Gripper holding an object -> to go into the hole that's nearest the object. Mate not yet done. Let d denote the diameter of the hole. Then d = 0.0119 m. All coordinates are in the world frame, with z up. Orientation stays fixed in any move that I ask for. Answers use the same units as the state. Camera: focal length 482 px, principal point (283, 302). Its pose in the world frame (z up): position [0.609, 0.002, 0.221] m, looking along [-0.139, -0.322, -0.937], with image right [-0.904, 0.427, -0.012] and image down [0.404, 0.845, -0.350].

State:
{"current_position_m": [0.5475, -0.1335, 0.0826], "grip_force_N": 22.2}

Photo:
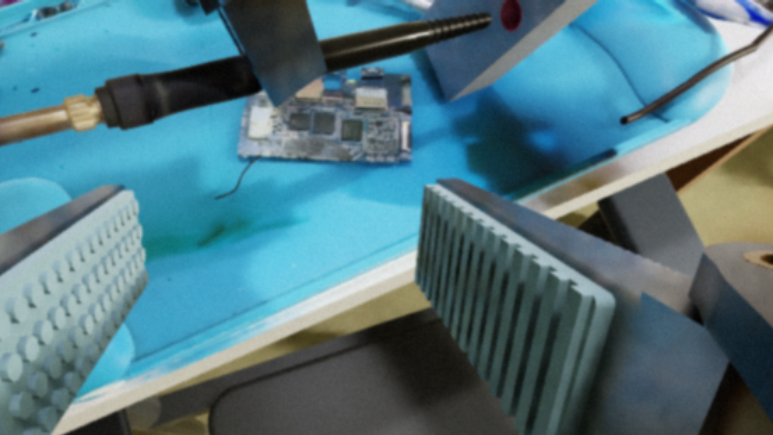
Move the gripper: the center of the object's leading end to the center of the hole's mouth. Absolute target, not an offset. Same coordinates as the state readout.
[0.5411, -0.1278, 0.0868]

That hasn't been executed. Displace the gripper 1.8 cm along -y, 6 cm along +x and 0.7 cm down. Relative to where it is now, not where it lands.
[0.0600, -0.0180, -0.0070]

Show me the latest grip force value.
22.2 N
